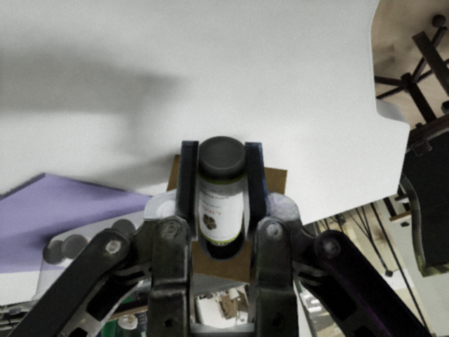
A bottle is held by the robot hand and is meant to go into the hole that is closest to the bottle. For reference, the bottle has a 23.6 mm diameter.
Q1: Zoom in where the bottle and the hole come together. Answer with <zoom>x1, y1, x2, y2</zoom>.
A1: <zoom>120, 110, 300, 290</zoom>
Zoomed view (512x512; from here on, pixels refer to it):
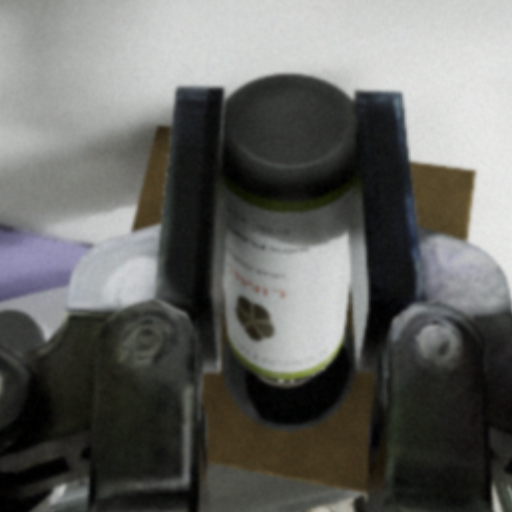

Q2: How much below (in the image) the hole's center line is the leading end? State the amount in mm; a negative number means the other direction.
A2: -1

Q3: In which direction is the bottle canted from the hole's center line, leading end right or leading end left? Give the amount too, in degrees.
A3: Left, 5.4°

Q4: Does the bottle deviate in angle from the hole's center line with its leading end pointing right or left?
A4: Left

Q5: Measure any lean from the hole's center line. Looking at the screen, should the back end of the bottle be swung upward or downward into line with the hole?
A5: downward

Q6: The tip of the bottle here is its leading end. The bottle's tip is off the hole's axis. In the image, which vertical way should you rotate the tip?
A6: Up
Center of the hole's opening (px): x=289, y=361
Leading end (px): x=285, y=352
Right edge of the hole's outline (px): x=350, y=360
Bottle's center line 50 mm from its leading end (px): x=288, y=204
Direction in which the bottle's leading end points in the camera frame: [-0.02, 0.65, 0.76]
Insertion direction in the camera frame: [0.08, 0.33, 0.94]

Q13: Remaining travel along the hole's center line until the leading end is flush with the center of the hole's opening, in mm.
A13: Hard to tell from nearly end-on: about 0 to 15 mm. A side view would settle it.
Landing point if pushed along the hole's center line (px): x=289, y=358
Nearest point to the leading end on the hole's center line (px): x=285, y=355
